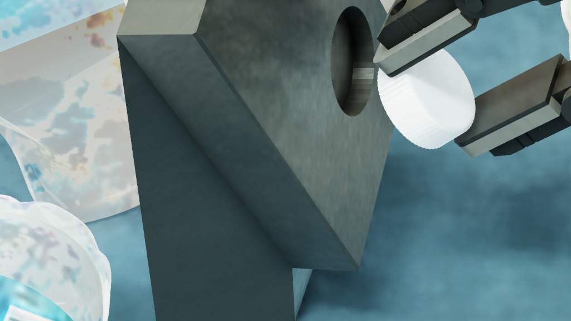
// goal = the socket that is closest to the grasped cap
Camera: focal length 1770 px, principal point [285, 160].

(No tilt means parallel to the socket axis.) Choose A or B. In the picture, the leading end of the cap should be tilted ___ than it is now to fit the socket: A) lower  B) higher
B
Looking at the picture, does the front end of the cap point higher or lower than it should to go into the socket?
lower
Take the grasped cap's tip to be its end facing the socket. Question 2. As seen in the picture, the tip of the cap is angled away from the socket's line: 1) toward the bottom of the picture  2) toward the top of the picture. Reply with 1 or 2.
1
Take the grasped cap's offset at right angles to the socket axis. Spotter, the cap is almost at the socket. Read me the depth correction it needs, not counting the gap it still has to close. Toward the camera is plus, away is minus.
+4 mm
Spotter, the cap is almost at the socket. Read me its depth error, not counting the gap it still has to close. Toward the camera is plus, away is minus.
-4 mm
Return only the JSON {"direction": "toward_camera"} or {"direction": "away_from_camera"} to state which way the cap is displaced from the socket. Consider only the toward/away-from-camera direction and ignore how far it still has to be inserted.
{"direction": "away_from_camera"}
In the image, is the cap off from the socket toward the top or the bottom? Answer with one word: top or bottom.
bottom
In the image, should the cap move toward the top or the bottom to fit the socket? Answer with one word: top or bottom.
top
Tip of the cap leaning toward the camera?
No
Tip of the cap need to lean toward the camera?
Yes
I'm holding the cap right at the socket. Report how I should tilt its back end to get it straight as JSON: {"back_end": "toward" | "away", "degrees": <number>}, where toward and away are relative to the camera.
{"back_end": "away", "degrees": 16.0}
